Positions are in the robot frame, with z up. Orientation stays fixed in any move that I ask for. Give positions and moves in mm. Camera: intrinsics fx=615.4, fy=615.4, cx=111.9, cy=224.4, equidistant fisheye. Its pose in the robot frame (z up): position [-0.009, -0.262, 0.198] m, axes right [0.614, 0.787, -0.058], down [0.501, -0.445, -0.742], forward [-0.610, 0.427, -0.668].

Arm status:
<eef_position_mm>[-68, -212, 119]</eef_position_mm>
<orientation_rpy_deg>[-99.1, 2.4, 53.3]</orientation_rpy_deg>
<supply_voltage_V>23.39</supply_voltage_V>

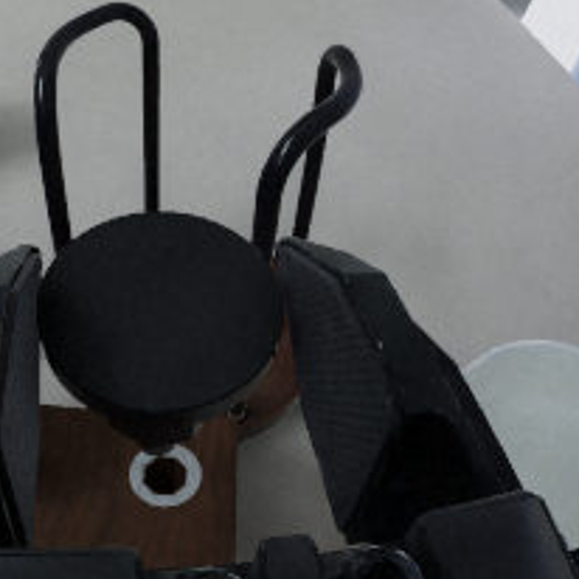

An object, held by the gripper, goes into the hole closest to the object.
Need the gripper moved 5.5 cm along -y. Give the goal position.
[-68, -267, 119]
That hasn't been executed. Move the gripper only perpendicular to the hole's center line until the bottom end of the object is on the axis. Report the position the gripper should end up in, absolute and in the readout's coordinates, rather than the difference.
[-70, -207, 119]
